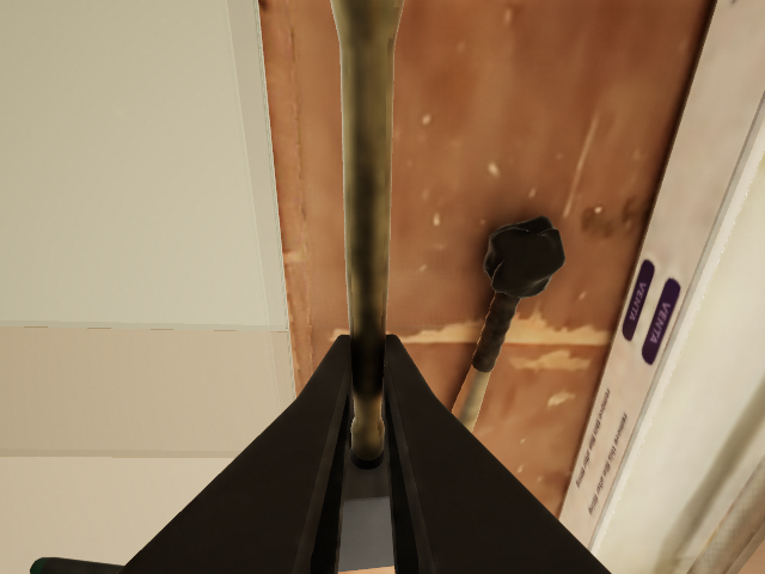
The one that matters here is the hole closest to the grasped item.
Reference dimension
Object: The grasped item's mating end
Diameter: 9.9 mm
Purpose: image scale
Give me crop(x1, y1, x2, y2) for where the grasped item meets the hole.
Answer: crop(280, 350, 440, 510)
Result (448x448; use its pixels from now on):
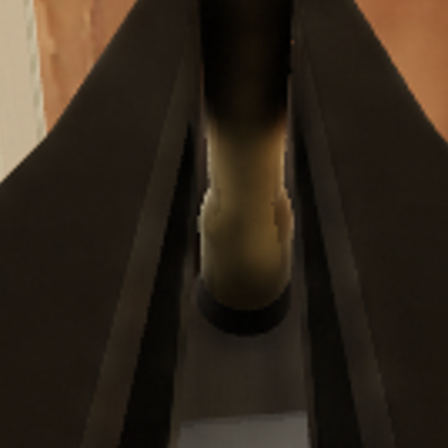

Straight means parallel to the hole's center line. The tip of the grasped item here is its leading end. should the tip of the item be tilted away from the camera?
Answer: no

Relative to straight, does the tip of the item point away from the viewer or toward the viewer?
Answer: away

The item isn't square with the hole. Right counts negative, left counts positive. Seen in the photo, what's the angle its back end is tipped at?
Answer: 6°
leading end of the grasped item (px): [246, 273]
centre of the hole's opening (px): [243, 292]
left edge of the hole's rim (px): [194, 283]
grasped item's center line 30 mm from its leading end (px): [246, 78]
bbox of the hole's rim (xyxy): [194, 251, 292, 336]
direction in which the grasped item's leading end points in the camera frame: [-0.02, 0.84, 0.54]
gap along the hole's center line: 2.7 mm
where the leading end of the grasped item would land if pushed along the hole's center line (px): [243, 289]
